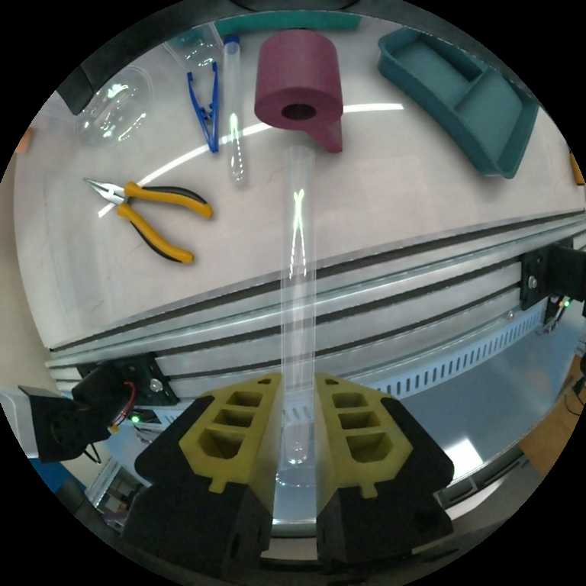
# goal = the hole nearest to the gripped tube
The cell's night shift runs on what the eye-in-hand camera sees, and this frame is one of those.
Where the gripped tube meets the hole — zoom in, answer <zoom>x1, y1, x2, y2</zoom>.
<zoom>190, 0, 410, 220</zoom>
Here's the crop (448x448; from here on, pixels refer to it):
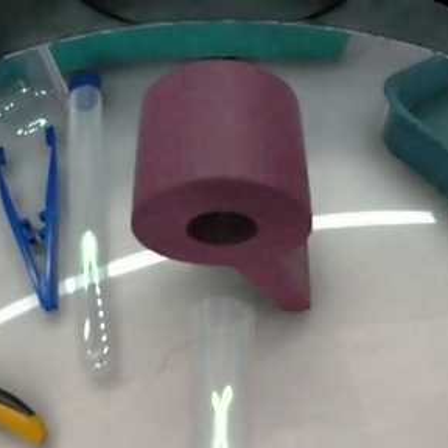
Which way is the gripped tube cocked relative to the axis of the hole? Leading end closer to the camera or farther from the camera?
farther
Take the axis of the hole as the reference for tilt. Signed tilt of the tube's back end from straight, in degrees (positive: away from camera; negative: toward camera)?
-13°
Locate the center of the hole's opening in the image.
x=221, y=229
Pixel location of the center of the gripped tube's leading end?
x=220, y=311
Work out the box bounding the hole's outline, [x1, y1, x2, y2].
[185, 211, 257, 245]
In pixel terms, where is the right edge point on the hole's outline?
x=257, y=230
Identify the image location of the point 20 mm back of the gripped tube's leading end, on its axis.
x=221, y=390
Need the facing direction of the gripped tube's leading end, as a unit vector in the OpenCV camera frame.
[0.00, -1.00, -0.05]
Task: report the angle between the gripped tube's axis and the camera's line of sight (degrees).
55
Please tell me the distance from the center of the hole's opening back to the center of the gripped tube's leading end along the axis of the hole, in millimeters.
23
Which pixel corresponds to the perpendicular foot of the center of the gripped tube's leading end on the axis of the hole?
x=222, y=312
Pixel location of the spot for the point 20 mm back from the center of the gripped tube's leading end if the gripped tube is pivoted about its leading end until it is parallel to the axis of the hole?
x=221, y=397
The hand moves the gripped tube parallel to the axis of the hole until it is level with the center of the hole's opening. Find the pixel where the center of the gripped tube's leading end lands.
x=220, y=228
